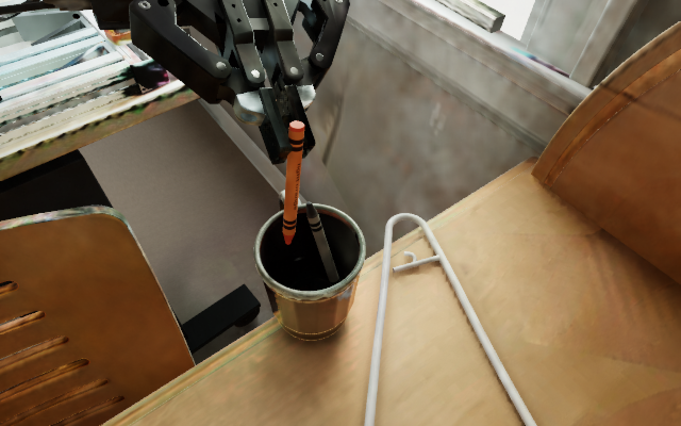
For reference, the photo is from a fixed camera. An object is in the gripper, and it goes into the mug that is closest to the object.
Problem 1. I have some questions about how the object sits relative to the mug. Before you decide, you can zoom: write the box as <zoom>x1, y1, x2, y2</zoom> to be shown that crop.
<zoom>190, 90, 480, 380</zoom>
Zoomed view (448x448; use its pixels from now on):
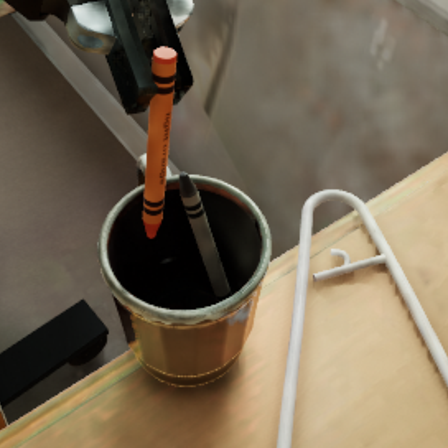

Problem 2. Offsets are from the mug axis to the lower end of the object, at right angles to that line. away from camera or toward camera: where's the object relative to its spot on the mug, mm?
away from camera, 2.3 mm

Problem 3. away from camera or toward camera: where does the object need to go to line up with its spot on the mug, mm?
toward camera, 2.3 mm

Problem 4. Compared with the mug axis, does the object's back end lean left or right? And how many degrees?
7 degrees right

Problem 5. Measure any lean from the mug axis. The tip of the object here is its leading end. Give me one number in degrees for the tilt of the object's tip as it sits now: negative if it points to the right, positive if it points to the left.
+7°

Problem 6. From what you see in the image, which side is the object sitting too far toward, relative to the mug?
The left

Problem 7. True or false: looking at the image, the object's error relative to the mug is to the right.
False

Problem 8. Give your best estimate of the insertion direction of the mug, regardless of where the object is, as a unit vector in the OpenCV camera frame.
[-0.04, 0.63, 0.77]

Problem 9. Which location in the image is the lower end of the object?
[151, 236]

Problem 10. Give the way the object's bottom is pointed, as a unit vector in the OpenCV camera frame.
[-0.13, 0.74, 0.66]

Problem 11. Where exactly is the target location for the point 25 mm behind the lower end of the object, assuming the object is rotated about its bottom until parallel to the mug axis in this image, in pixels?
[147, 199]

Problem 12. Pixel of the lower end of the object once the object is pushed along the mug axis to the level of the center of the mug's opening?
[151, 237]

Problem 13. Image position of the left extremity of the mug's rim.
[104, 245]

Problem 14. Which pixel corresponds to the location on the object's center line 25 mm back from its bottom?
[154, 193]

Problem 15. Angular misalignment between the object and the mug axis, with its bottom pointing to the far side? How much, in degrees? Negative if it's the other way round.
-8

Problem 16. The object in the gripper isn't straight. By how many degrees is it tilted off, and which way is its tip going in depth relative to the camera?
8°, tip toward the camera

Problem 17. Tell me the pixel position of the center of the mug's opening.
[184, 239]
